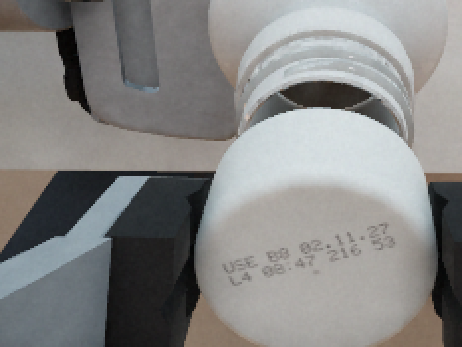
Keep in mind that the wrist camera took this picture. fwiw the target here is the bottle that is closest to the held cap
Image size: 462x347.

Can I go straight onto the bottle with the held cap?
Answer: No. Tilt the held cap's tail end 2° away from the camera, pivoting on its leading end. Move the held cap 4.2 mm toward the camera. Then push it straight on.
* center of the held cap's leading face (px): [320, 196]
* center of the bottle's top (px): [323, 148]
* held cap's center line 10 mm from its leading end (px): [317, 254]
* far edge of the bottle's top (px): [320, 213]
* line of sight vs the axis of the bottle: 47°
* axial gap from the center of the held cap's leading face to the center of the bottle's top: 6.4 mm
